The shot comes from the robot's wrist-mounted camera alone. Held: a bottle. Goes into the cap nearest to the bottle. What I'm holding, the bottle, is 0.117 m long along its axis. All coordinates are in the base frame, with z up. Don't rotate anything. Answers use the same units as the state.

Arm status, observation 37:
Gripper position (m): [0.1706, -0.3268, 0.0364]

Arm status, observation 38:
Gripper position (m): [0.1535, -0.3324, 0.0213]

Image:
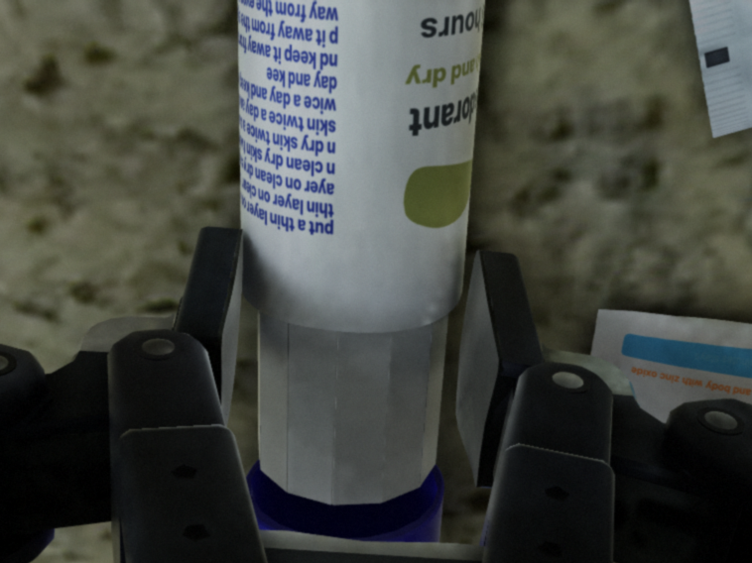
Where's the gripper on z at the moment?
0.0213 m
